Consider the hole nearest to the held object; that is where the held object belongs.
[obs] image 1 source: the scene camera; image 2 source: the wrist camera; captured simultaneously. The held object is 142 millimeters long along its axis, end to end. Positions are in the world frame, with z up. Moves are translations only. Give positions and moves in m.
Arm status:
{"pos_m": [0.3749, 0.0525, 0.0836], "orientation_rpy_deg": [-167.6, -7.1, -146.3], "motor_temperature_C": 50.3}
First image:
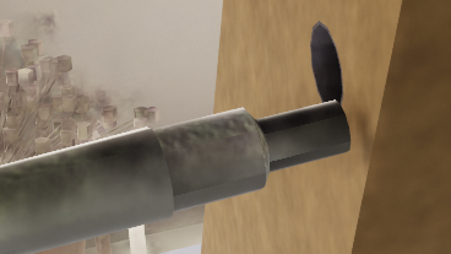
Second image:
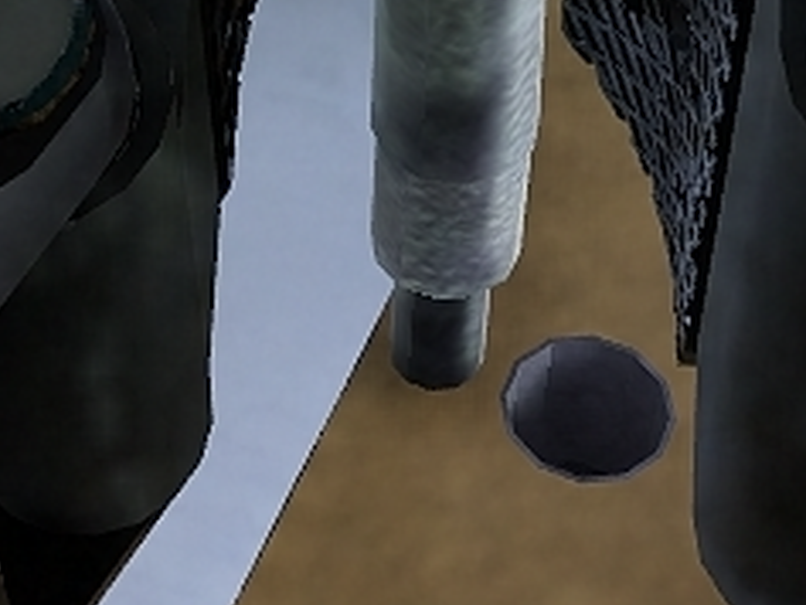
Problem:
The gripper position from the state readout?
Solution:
[0.3749, 0.0525, 0.0836]
